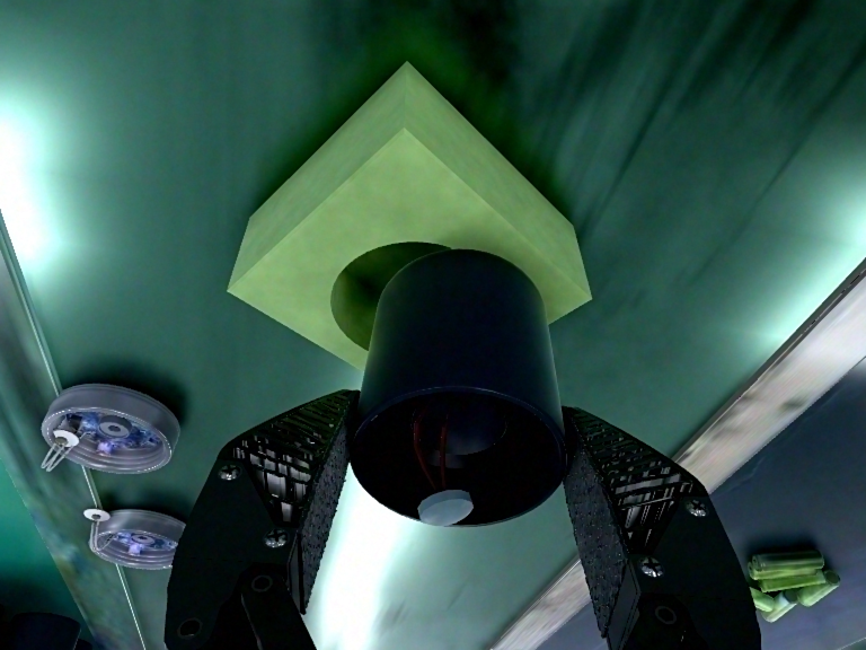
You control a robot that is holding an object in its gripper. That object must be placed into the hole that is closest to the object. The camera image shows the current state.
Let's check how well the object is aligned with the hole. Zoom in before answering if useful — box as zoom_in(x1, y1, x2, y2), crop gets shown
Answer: zoom_in(290, 170, 680, 560)
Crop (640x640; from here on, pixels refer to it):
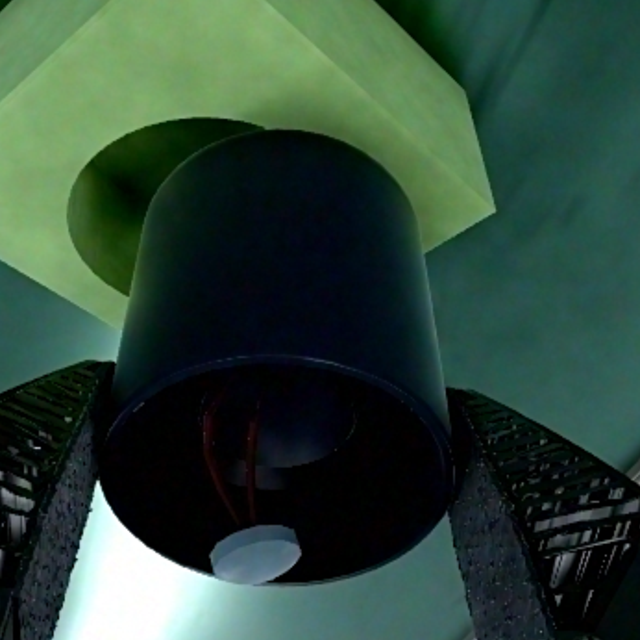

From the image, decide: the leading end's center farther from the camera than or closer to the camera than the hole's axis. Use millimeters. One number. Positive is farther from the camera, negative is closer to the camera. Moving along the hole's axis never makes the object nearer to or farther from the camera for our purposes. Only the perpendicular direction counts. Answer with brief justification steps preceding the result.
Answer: Leading end at [280, 242], hole at [205, 225]
Gap along the axis ≈ 5.0 mm
Pushed straight in, it lands at [279, 227]
Its miss has a component of 2.9 px farther from the camera
Scale that way ≈ 3.05 px/mm
Offset = 2.9 / 3.05 = 1.0 mm
Answer: 1.0

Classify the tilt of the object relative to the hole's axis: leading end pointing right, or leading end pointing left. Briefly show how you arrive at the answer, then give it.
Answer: Leading end at [280, 242]
50 mm back along its center line: [277, 405]
If it were straight, that would be at [290, 429]
The difference has a component of 13.8 px left
At about 5.21 px/mm, that's 13.8 / 5.21 = 2.6 mm
Its back end leans asin(2.6 / 50) = 3° that way, so its leading end points right
Answer: Right

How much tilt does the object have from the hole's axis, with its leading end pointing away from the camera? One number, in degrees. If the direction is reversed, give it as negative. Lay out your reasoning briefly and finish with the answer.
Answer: Leading end at [280, 242]
50 mm back along its center line: [277, 405]
If it were straight, that would be at [290, 429]
The difference has a component of 21.7 px closer to the camera
At about 2.95 px/mm, that's 21.7 / 2.95 = 7.4 mm
Its back end leans asin(7.4 / 50) = 9° that way, so its leading end points farther from the camera
Answer: 9

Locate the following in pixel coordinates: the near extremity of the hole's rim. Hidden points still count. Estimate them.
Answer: [199, 117]

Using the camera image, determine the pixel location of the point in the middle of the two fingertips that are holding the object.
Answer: [276, 372]

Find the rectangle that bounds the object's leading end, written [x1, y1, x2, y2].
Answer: [145, 126, 416, 341]

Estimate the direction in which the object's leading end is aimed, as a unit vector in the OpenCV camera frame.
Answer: [0.05, -0.62, 0.78]

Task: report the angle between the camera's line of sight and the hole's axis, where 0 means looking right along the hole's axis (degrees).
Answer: 45

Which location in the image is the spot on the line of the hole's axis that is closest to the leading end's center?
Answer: [205, 241]
